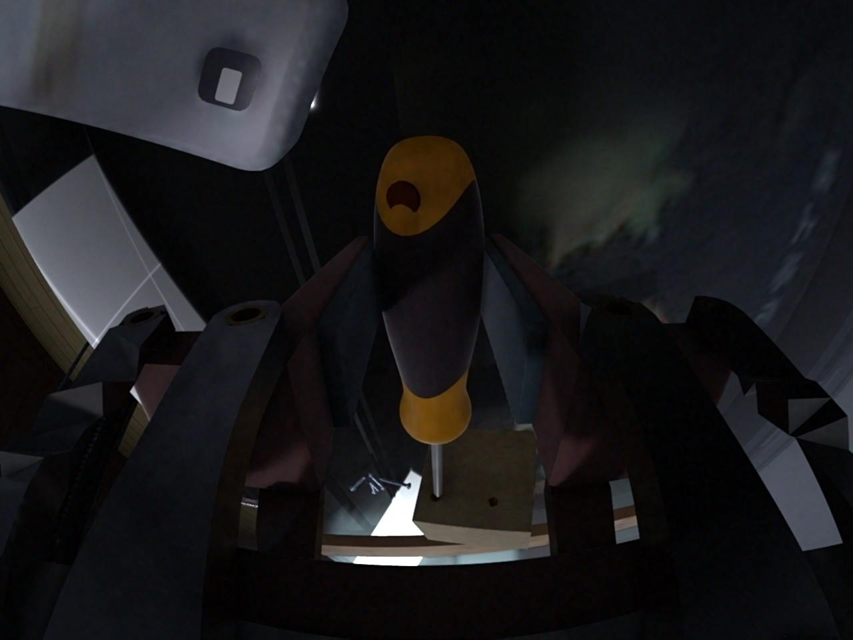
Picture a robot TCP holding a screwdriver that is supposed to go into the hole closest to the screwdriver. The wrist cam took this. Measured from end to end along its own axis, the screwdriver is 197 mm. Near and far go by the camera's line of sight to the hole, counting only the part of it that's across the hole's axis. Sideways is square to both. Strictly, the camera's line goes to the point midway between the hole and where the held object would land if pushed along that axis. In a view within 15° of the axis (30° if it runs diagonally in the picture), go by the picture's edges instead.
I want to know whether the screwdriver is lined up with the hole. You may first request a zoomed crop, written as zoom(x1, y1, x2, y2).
zoom(380, 450, 480, 550)
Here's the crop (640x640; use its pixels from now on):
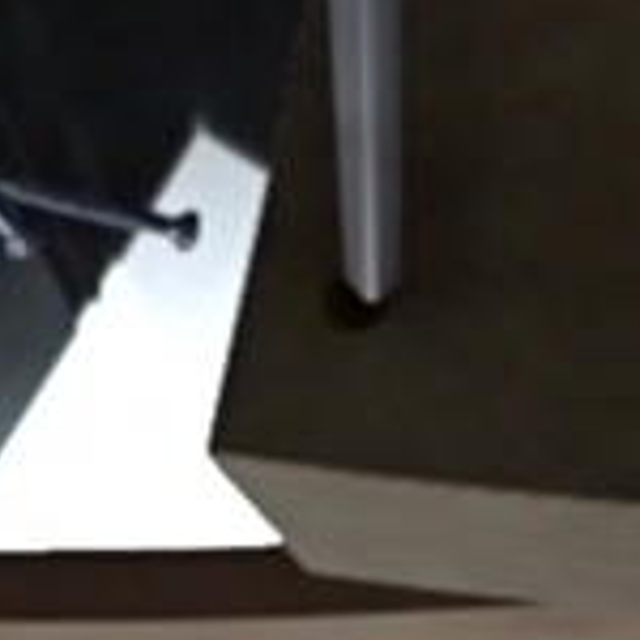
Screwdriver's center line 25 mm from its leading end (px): (371, 189)
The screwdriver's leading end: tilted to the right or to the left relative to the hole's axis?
Left
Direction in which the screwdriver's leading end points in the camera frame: [0.03, 0.75, 0.66]
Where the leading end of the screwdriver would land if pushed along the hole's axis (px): (377, 298)
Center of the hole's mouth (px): (356, 299)
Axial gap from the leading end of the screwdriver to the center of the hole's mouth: 1.7 mm
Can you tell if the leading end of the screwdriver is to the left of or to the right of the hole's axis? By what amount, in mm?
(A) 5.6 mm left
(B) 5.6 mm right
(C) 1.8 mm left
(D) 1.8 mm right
D
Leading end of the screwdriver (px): (374, 293)
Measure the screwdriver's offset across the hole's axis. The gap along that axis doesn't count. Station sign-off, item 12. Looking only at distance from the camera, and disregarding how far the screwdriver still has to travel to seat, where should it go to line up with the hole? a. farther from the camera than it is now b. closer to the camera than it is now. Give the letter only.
a
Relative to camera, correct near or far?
Far
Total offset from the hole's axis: 2.1 mm
